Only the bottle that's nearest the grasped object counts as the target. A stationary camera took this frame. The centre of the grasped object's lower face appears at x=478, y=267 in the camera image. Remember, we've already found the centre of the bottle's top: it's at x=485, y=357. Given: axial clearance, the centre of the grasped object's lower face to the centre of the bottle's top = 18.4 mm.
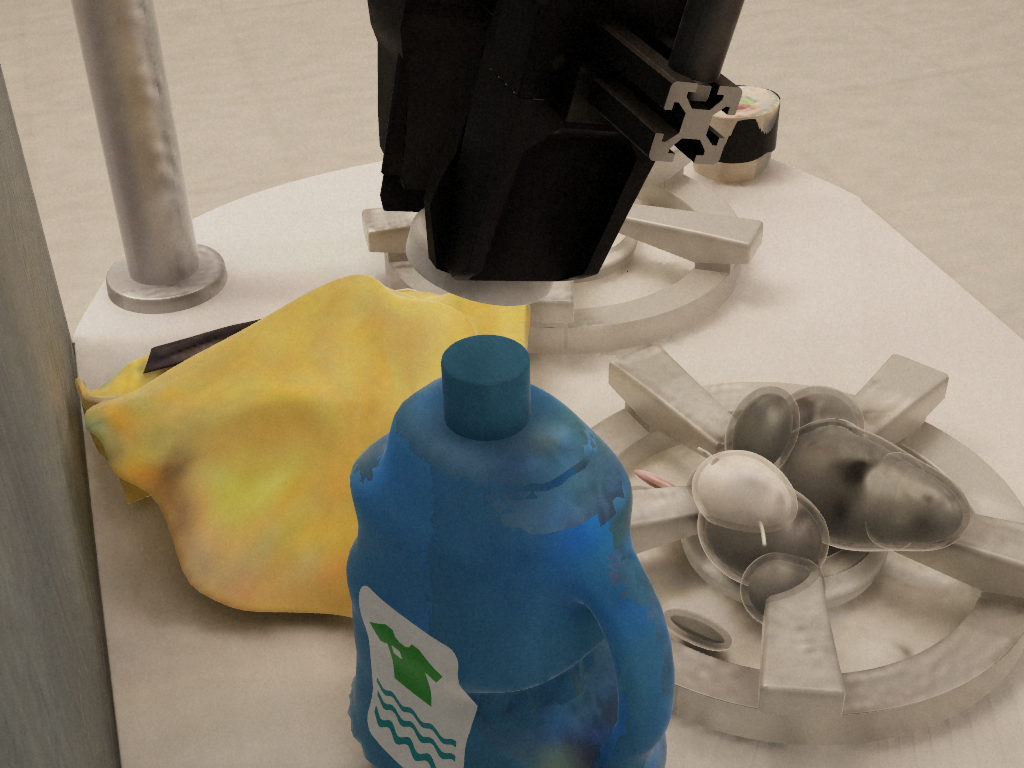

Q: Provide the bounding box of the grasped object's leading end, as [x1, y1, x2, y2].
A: [404, 230, 551, 307]

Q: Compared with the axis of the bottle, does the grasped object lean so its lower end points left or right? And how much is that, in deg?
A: 16 degrees left

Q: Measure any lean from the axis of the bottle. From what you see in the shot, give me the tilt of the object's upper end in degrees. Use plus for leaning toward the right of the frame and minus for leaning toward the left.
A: 16°

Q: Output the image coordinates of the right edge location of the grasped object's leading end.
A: x=551, y=283

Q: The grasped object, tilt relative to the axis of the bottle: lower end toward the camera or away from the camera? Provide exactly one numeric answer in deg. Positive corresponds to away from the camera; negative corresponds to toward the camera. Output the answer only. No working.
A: -3

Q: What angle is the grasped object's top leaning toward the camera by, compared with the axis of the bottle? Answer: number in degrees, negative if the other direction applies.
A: -3

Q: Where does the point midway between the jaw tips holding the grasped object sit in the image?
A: x=466, y=245
